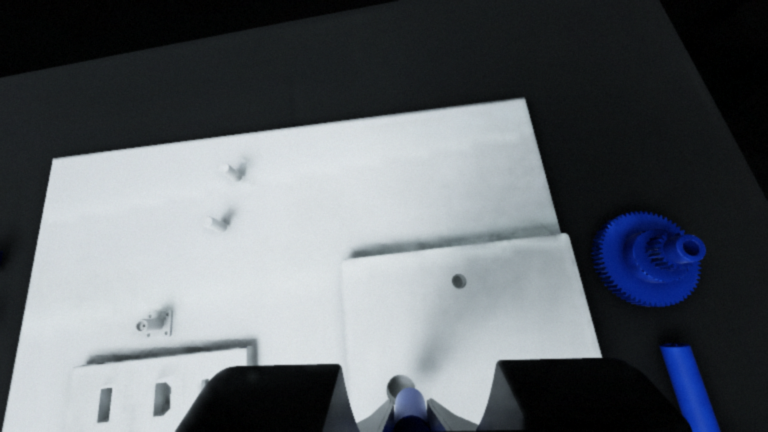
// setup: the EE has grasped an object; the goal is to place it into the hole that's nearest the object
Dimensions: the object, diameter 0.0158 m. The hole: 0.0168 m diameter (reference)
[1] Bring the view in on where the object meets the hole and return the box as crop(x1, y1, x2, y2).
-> crop(350, 332, 450, 432)
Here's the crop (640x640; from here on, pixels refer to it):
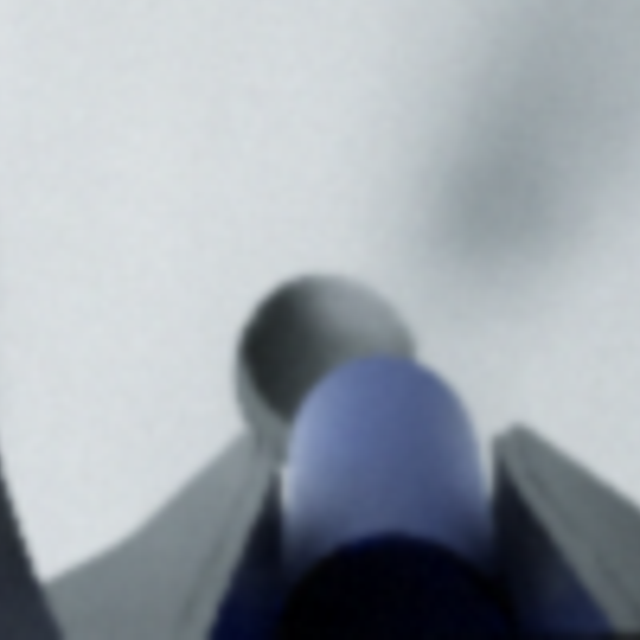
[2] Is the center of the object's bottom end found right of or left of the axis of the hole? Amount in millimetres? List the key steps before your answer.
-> Leading end at (385,459), hole at (327,374)
Gap along the axis ≈ 18.2 mm
Pushed straight in, it lands at (381,398)
Its miss has a component of 53.5 px right
Scale that way ≈ 10.87 px/mm
Offset = 53.5 / 10.87 = 4.9 mm
So: Right, 4.9 mm
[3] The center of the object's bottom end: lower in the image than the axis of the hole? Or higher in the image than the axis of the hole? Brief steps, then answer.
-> Leading end at (385,459), hole at (327,374)
Gap along the axis ≈ 18.2 mm
Pushed straight in, it lands at (381,398)
Its miss has a component of 23.3 px down in the image
Scale that way ≈ 12.05 px/mm
Offset = 23.3 / 12.05 = 1.9 mm
So: Lower
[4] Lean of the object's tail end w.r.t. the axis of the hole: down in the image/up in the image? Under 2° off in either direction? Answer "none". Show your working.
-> Leading end at (385,459)
30 mm back along its center line: (392,579)
If it were straight, that would be at (394,591)
The difference has a component of 11.9 px up in the image
At about 16.43 px/mm, that's 11.9 / 16.43 = 0.7 mm
Its tail end leans asin(0.7 / 30) = 1° that way, so its leading end points down in the image
So: none
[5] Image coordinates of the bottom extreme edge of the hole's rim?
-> (328,479)
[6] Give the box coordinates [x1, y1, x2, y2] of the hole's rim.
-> [236, 275, 418, 476]
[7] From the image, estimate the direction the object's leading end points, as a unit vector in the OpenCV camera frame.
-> [0.06, 0.29, 0.96]
